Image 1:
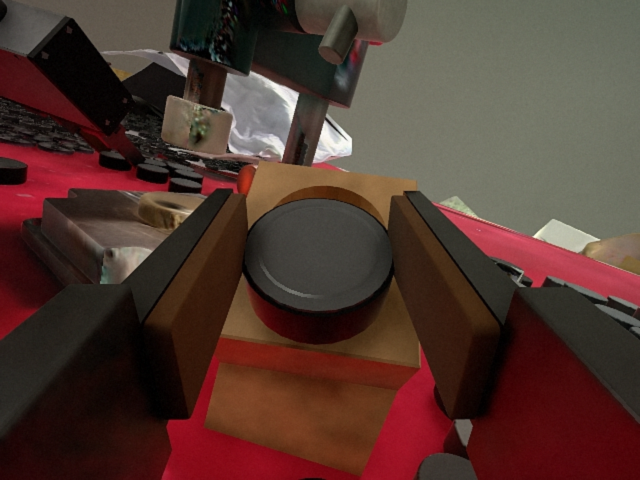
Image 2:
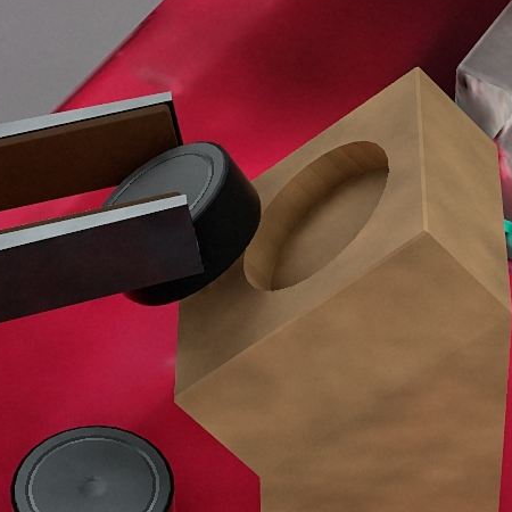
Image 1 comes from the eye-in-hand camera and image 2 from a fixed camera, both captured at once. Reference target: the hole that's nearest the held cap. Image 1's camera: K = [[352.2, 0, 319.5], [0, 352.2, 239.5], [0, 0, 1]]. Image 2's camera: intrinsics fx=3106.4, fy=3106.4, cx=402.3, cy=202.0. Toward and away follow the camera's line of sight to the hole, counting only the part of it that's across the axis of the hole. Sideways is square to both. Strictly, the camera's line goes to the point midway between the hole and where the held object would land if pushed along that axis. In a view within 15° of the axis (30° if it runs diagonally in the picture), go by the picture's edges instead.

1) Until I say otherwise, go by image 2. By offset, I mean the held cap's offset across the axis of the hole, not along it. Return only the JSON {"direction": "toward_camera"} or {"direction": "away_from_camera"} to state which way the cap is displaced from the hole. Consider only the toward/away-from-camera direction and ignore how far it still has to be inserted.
{"direction": "away_from_camera"}

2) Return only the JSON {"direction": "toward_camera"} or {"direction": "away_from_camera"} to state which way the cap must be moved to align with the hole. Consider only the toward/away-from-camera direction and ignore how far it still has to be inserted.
{"direction": "toward_camera"}

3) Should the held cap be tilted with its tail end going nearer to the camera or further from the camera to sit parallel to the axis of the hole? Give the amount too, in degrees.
2° further

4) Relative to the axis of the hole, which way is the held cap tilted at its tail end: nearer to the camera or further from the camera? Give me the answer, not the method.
Nearer

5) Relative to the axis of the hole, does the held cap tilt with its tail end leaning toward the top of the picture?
Yes

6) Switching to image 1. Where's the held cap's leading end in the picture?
(317, 283)

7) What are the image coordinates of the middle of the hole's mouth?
(325, 230)

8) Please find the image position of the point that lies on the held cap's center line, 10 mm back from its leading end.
(318, 258)

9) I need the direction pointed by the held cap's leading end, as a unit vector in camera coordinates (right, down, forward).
[-0.02, 0.68, 0.74]

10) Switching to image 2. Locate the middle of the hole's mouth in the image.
(315, 215)

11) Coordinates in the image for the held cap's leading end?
(193, 247)

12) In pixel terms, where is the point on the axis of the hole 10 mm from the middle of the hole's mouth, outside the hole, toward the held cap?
(283, 184)

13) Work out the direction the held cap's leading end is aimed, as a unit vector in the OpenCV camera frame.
[0.52, 0.70, 0.49]

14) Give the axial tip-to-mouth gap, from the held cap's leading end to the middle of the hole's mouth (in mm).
10.1

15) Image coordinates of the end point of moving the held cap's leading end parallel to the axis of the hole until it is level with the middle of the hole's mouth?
(226, 277)

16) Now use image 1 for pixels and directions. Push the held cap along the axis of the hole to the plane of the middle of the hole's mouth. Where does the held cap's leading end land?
(316, 300)

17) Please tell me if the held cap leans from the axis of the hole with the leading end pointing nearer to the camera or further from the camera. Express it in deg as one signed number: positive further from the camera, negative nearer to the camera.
-8

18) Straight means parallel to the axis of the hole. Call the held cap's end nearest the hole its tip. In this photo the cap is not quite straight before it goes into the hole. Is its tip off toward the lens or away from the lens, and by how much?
Toward the lens, 8°
